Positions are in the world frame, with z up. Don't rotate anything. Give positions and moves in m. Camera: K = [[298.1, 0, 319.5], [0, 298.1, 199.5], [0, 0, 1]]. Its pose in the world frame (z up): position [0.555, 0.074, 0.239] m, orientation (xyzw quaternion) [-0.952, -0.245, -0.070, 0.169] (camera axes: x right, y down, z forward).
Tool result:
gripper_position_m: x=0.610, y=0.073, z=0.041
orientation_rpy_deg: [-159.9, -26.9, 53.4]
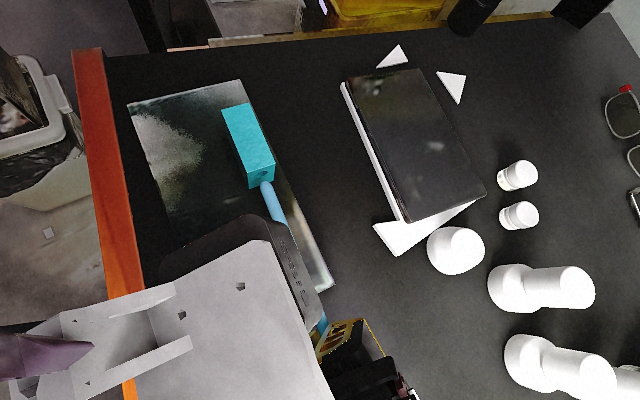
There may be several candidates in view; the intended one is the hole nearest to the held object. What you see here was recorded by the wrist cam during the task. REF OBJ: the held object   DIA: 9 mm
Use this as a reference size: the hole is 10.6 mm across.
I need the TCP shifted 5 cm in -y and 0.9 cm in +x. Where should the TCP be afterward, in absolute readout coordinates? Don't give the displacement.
x=0.619, y=0.023, z=0.041
